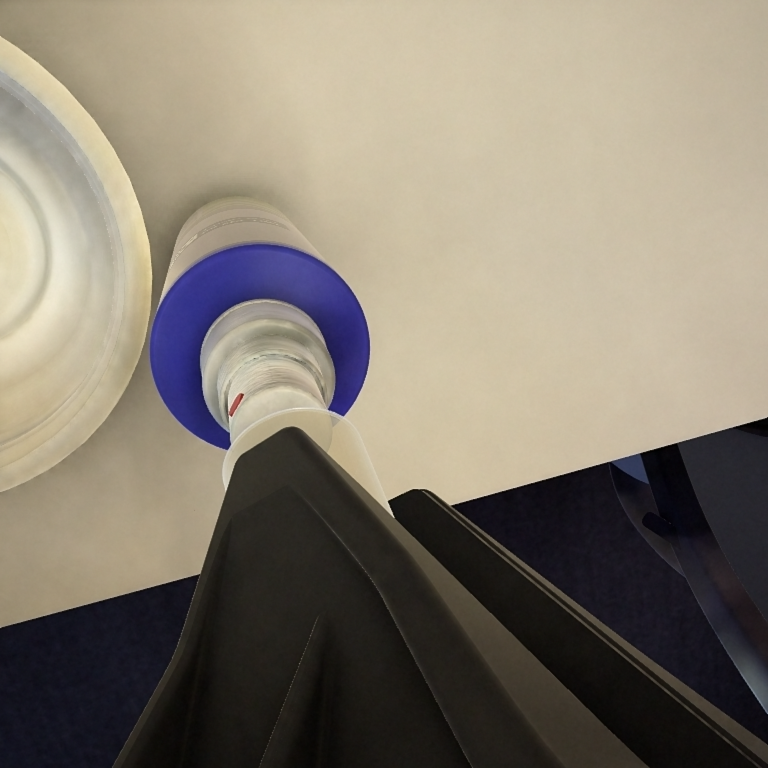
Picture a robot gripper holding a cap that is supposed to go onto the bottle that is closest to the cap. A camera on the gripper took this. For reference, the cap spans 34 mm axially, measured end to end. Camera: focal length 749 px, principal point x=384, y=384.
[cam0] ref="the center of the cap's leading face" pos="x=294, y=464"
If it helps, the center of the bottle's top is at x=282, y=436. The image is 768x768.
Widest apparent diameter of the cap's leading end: 145 px
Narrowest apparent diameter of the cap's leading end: 106 px
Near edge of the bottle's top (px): x=269, y=388
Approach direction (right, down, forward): [-0.22, -0.31, 0.92]
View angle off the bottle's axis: 23°
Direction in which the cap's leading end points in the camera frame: [-0.29, -0.56, 0.77]
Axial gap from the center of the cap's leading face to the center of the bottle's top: 11.5 mm
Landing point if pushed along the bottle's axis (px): x=287, y=436
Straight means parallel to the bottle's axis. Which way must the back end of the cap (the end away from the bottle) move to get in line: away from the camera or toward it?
Toward it
